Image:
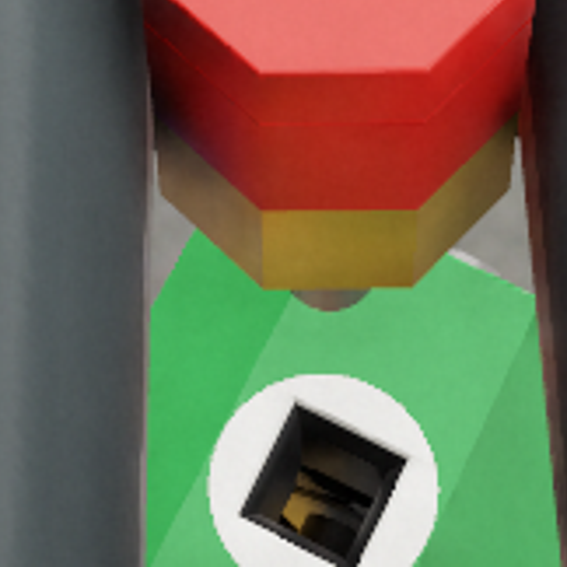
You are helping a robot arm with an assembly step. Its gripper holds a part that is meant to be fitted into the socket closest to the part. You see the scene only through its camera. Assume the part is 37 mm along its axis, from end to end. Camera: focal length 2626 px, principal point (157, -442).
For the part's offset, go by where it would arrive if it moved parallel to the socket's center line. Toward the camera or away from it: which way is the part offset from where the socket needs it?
Away

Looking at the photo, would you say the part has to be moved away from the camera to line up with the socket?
No

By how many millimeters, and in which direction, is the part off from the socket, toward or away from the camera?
3.5 mm away from the camera
